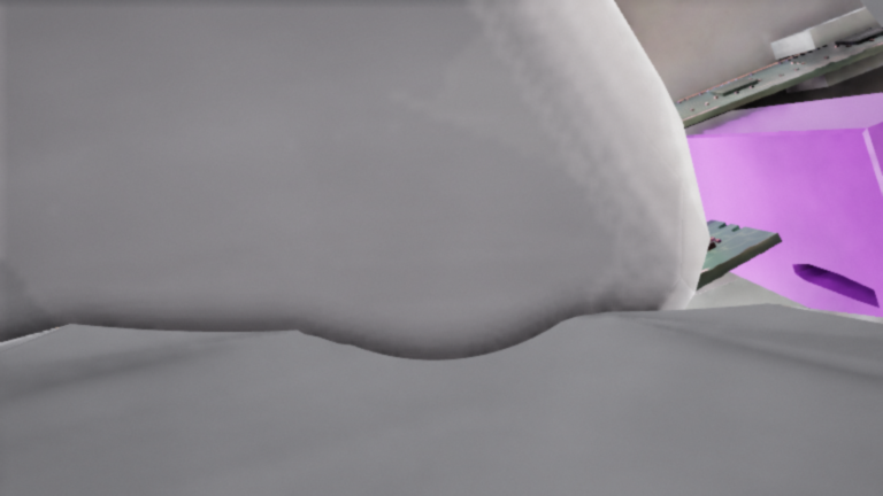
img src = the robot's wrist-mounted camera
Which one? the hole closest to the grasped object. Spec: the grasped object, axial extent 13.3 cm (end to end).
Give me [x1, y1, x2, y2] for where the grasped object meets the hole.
[533, 90, 883, 440]
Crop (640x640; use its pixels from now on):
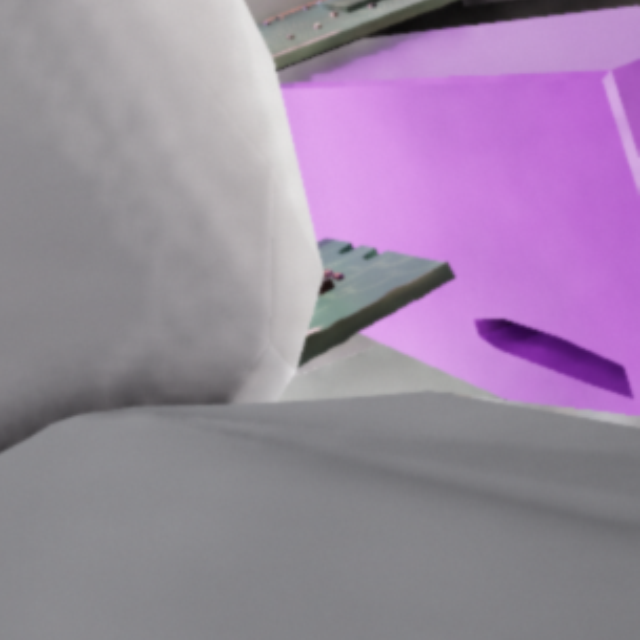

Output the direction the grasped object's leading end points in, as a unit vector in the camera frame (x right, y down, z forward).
[0.87, -0.49, -0.03]

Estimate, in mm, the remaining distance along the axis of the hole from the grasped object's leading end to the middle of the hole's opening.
11.9 mm

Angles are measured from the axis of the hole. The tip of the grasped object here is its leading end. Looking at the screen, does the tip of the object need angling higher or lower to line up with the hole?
Lower

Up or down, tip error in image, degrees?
Up 9°

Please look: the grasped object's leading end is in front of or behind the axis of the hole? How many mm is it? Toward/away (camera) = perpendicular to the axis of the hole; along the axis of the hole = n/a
3.5 mm in front

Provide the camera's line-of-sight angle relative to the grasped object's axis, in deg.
73

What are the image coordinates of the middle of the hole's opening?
(543, 349)

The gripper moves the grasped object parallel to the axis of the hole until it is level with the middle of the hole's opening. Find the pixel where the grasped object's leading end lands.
(495, 212)

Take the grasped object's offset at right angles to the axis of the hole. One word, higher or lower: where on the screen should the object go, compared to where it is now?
lower

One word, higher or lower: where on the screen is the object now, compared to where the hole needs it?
higher

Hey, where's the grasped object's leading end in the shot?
(383, 254)
